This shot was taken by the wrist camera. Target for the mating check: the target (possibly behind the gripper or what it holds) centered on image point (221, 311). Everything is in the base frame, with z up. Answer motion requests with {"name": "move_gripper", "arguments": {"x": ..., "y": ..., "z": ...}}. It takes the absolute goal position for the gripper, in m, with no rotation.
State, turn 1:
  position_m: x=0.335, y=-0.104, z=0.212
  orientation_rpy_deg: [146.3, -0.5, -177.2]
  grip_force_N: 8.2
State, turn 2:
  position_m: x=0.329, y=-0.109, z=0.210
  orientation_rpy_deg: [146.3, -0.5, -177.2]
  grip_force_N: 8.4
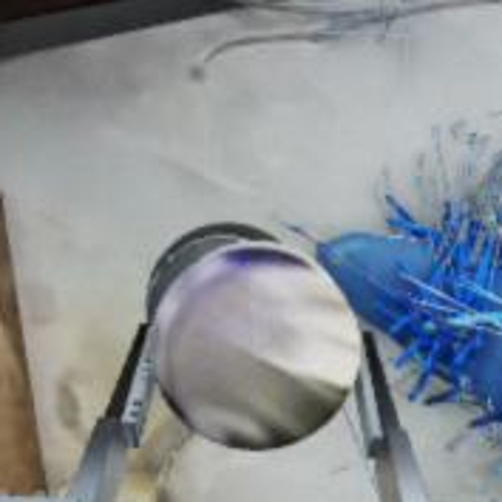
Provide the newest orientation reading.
[146.3, -0.5, -177.2]

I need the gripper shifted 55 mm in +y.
{"name": "move_gripper", "arguments": {"x": 0.329, "y": -0.054, "z": 0.210}}
